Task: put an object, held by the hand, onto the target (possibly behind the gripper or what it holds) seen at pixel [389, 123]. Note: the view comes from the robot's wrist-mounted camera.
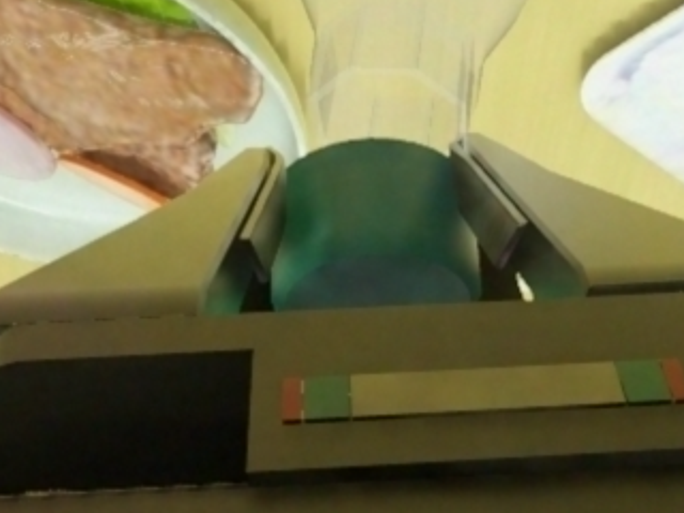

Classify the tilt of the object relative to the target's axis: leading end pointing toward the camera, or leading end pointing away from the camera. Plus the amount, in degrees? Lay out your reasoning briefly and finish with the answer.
If it were straight, the object would be seen about 53° from end-on
It's seen about 52° from end-on
Its back end leans 53 - 52 = 1° toward the camera, so its leading end points away from the camera
So: Away, 1 degree
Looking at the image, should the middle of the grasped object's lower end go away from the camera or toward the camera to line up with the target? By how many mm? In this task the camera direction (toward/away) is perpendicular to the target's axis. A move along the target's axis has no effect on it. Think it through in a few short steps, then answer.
Leading end at (372,206), target at (389,123)
Gap along the axis ≈ 7.8 mm
Pushed straight on, it lands at (378,167)
Its miss has a component of 45.3 px away from the camera
Scale that way ≈ 4.19 px/mm
Offset = 45.3 / 4.19 = 10.8 mm
So: Toward, 10.8 mm
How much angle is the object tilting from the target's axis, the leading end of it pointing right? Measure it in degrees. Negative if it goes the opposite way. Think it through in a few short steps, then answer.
Leading end at (372,206)
10 mm back along its center line: (374,259)
If it were straight, that would be at (364,260)
The difference has a component of 10.2 px right
At about 6.75 px/mm, that's 10.2 / 6.75 = 1.5 mm
Its back end leans asin(1.5 / 10) = 9° that way, so its leading end points left
So: -9
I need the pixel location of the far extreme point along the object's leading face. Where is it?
(364,267)
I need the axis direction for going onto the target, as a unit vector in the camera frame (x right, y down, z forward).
[0.10, -0.82, 0.57]
